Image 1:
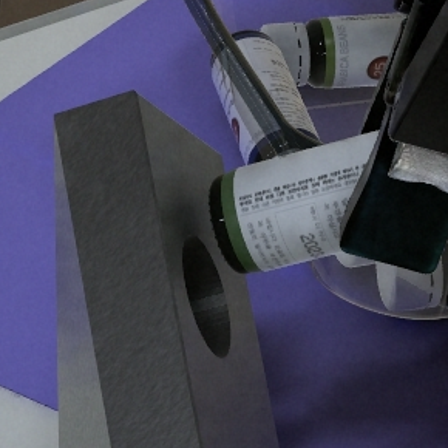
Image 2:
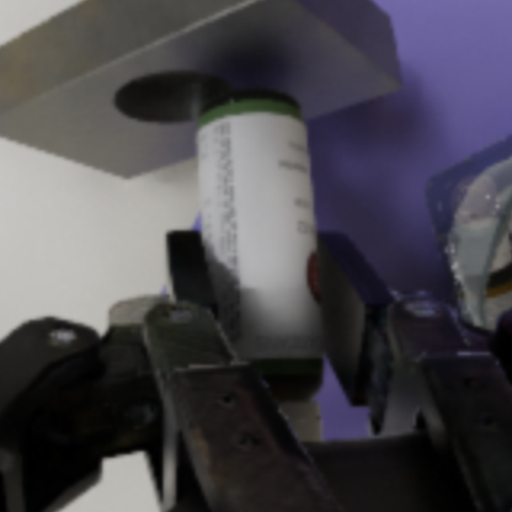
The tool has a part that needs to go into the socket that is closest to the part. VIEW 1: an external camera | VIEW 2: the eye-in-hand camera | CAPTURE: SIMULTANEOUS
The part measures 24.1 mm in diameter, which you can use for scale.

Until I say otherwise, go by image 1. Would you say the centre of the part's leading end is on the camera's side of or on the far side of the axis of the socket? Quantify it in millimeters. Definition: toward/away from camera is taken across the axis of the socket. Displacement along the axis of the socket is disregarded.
Far side, 10.2 mm
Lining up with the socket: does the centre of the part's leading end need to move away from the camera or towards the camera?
Towards
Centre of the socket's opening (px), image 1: (207, 296)
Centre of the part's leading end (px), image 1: (224, 226)
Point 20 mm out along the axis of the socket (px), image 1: (292, 273)
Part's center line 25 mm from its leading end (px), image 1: (329, 199)
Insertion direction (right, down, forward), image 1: [-0.92, 0.26, 0.30]
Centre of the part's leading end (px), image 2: (249, 105)
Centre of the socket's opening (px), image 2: (174, 98)
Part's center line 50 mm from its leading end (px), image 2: (264, 330)
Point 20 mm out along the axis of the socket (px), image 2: (179, 180)
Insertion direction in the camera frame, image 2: [-0.04, -0.95, 0.32]
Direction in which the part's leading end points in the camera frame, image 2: [-0.02, -0.95, 0.31]
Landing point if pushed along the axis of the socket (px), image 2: (247, 85)
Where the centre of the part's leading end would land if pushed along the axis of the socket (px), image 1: (202, 232)
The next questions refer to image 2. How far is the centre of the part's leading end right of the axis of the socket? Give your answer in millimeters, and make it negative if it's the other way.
16.7
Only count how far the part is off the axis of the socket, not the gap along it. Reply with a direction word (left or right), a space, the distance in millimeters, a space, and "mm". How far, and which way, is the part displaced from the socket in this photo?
right 16.7 mm
